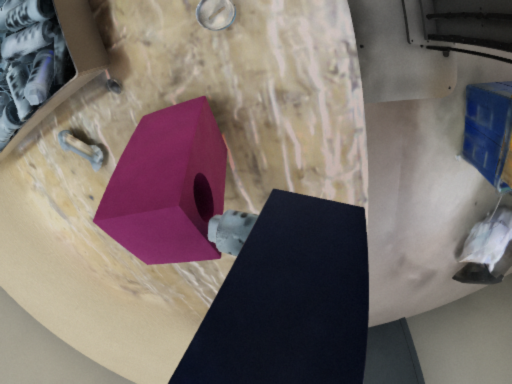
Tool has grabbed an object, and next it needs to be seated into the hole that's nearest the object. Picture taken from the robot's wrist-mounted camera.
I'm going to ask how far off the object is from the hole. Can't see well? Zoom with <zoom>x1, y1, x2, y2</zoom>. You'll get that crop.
<zoom>140, 150, 330, 340</zoom>
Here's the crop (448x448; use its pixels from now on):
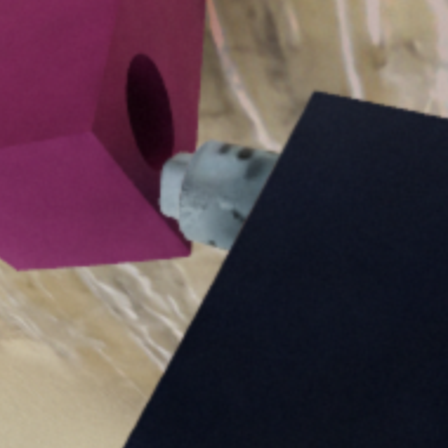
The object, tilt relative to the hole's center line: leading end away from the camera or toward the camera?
Away
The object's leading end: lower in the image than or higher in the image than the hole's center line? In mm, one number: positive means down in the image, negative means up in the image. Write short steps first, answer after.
Leading end at [169, 181], hole at [151, 112]
Gap along the axis ≈ 2.6 mm
Pushed straight in, it lands at [151, 184]
Its miss has a component of 71.1 px down in the image
Scale that way ≈ 7.1 px/mm
Offset = 71.1 / 7.1 = 10.0 mm
Answer: 10.0
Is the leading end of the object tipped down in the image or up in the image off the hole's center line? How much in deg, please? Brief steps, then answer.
Leading end at [169, 181]
10 mm back along its center line: [238, 198]
If it were straight, that would be at [239, 171]
The difference has a component of 26.5 px down in the image
At about 7.59 px/mm, that's 26.5 / 7.59 = 3.5 mm
Its back end leans asin(3.5 / 10) = 20° that way, so its leading end points up in the image
Answer: 20° up
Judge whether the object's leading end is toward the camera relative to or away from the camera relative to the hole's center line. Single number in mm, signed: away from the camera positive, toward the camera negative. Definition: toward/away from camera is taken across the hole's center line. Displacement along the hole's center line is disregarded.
-4.7
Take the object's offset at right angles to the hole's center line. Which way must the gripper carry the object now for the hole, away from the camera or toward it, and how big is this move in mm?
Away from the camera, 4.7 mm.
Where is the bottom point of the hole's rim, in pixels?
[162, 171]
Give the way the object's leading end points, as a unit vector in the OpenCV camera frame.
[-0.96, -0.18, 0.23]
